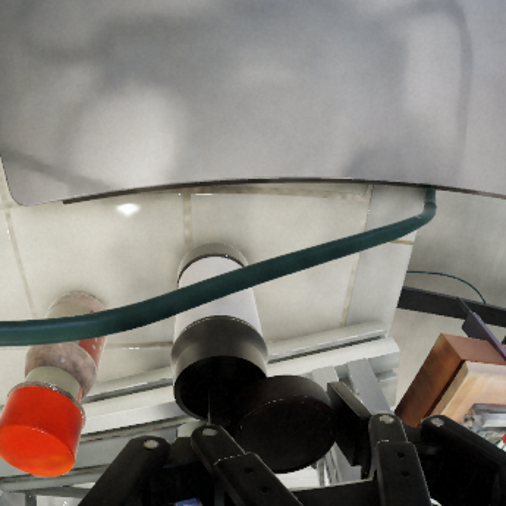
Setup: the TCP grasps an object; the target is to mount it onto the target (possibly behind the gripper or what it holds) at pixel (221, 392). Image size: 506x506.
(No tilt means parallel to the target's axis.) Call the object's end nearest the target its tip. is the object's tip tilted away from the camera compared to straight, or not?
yes
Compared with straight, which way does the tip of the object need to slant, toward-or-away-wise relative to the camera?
Toward the camera
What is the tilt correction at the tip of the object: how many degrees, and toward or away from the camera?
7° toward the camera
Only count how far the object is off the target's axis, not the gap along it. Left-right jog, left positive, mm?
23 mm
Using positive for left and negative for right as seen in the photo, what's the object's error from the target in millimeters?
-23 mm
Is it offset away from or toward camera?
Away
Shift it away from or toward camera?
Toward
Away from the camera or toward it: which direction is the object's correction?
Toward the camera.
